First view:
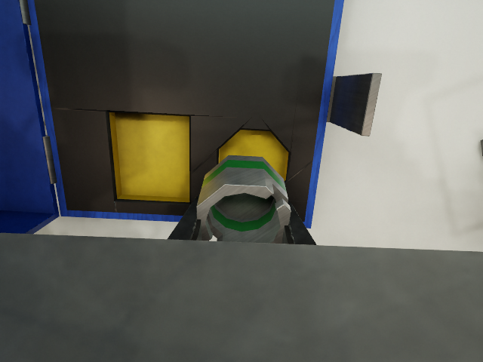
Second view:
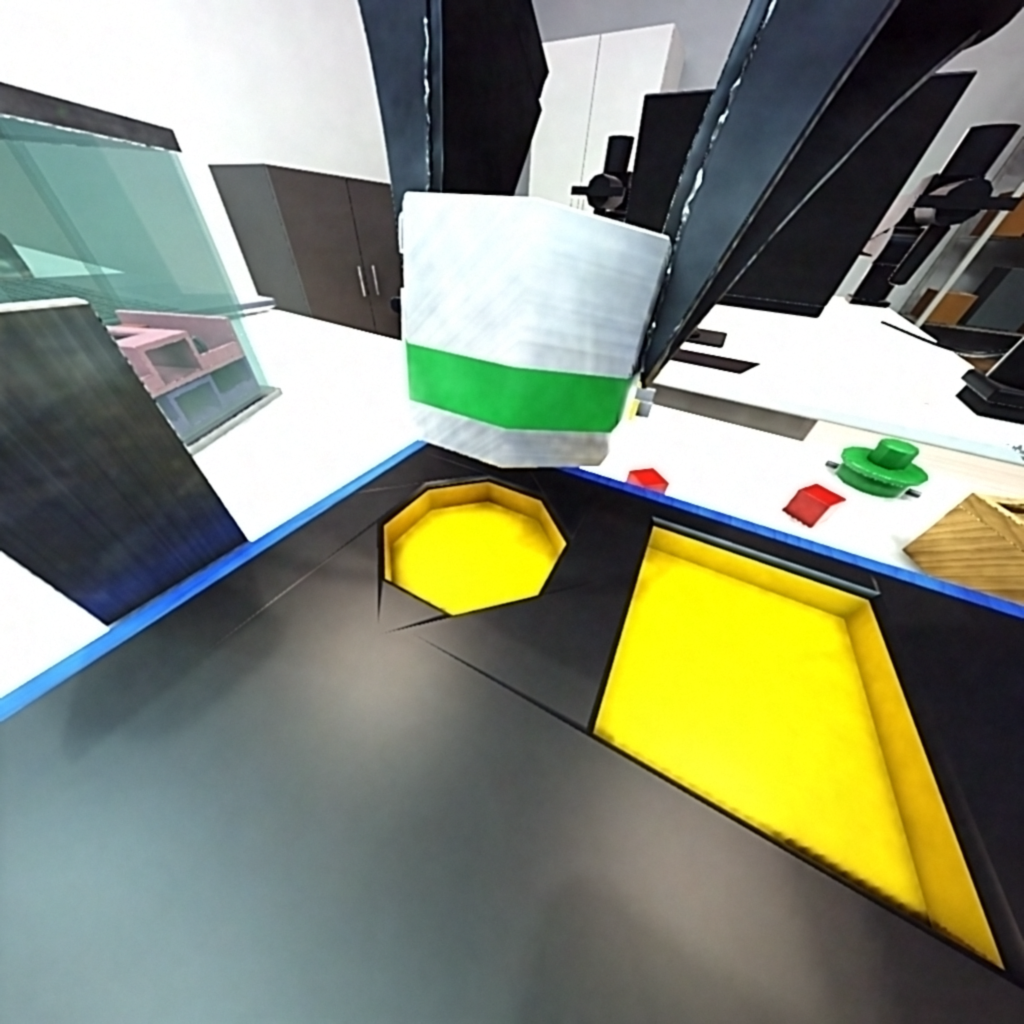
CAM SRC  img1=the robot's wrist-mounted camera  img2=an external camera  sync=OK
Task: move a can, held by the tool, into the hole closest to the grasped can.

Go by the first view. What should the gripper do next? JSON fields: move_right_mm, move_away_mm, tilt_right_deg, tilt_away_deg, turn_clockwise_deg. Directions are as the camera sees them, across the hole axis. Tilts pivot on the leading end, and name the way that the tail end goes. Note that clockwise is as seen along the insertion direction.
{"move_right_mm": 6.2, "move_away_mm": -6.1, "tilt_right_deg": 1, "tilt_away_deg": -11, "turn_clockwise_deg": 0}
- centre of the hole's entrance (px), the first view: (252, 165)
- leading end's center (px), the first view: (243, 190)
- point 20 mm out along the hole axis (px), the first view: (253, 175)
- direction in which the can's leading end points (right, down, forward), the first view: [0.02, -0.49, 0.87]
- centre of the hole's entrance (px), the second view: (475, 529)
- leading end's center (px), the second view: (512, 425)
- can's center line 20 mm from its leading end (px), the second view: (528, 312)
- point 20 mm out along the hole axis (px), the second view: (472, 461)
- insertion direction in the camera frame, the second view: [-0.05, 0.75, 0.65]
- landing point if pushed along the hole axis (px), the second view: (506, 521)
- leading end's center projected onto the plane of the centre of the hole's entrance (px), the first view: (243, 175)

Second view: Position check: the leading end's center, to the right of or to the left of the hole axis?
right

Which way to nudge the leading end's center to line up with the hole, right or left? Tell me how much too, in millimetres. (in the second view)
left, 8.1 mm
